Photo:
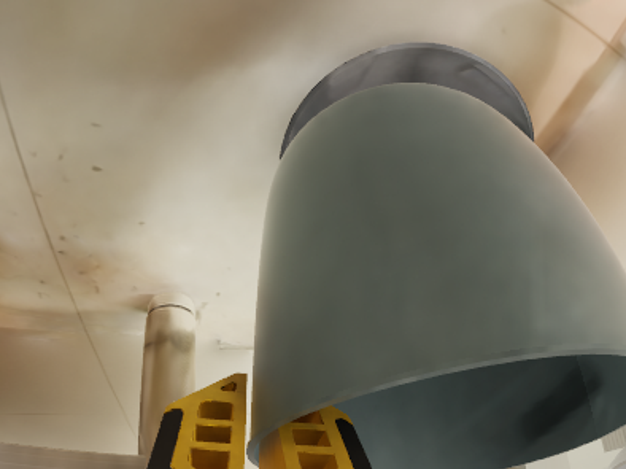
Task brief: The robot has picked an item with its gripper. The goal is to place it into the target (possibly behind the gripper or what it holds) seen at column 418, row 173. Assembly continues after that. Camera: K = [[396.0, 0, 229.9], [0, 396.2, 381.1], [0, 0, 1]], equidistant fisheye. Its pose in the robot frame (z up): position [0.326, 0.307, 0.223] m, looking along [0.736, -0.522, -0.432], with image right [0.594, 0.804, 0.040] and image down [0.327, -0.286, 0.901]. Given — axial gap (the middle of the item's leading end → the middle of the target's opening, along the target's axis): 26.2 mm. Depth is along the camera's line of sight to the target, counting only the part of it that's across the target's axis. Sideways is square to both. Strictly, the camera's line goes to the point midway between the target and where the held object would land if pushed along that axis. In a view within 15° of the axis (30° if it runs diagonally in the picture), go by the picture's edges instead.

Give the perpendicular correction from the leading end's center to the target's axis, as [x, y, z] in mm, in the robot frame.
[8.9, 16.8, 0.0]
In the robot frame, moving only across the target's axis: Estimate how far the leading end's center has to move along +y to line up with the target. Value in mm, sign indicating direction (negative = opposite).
16.8
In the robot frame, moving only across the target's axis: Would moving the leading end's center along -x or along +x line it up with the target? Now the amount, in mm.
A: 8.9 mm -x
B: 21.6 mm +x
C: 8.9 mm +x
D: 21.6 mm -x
C
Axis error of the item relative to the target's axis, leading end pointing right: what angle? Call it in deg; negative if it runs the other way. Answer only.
5
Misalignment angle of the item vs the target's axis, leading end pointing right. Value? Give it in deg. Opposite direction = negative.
5
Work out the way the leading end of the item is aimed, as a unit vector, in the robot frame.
[0.01, 0.09, -1.00]
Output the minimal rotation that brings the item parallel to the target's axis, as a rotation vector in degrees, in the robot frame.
[-5, 0, 0]
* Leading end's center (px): (403, 199)
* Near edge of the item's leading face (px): (337, 99)
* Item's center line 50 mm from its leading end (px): (425, 264)
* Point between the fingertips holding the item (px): (255, 383)
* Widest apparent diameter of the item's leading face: 251 px
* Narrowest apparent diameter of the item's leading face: 192 px
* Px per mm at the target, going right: 1.5
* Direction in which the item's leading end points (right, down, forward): [0.03, -0.92, 0.39]
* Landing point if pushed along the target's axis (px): (390, 173)
